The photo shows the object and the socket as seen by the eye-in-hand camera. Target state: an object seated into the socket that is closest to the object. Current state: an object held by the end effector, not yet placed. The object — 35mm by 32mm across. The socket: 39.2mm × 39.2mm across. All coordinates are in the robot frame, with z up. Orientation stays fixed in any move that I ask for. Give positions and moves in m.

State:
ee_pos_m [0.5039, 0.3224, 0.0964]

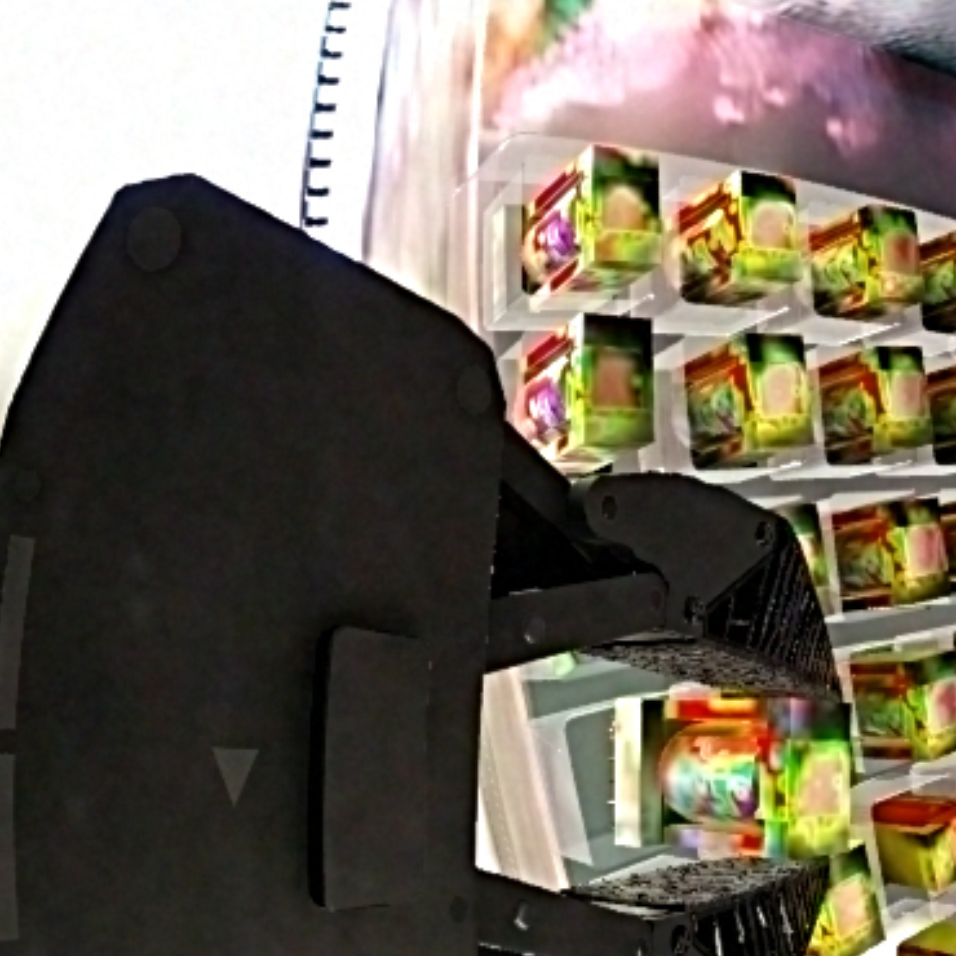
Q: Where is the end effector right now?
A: [0.5039, 0.3224, 0.0964]

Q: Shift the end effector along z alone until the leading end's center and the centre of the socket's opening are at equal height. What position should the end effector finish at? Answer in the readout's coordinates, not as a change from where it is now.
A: [0.5039, 0.3224, 0.0781]

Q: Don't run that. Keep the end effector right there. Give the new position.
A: [0.5039, 0.3224, 0.0964]
